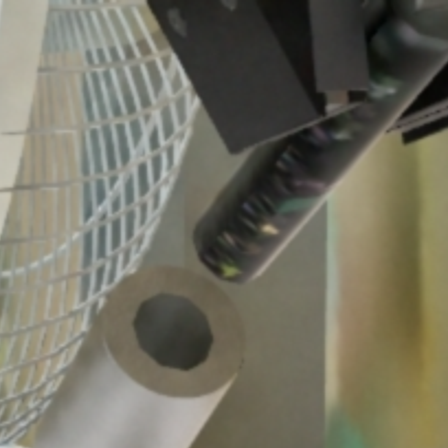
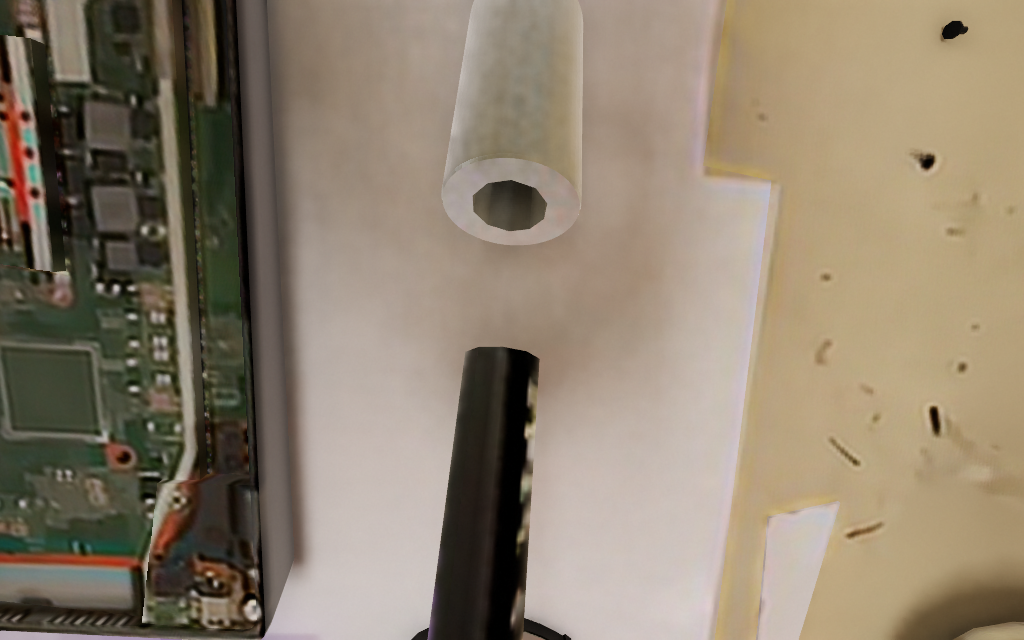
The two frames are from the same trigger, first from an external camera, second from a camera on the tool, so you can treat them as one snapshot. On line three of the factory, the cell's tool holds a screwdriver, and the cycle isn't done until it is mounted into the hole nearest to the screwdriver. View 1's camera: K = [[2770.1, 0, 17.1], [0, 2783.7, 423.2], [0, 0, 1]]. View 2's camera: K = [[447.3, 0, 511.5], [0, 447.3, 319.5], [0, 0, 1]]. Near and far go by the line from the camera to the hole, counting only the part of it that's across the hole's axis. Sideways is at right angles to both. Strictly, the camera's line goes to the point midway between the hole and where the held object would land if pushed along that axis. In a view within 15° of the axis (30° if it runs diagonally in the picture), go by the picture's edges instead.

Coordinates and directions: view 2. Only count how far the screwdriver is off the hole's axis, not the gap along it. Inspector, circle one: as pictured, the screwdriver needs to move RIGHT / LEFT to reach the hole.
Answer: Left

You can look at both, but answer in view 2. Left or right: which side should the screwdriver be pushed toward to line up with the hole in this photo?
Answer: left

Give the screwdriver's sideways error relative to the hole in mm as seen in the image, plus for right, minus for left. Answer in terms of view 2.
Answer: +0.7 mm

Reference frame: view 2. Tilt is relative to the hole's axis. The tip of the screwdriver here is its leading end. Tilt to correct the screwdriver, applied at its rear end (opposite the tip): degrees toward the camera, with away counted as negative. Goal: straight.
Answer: 7°

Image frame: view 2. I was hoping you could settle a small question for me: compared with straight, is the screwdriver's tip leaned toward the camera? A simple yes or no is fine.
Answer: Yes

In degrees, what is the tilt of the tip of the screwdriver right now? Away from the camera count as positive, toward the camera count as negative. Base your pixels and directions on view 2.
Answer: -7°
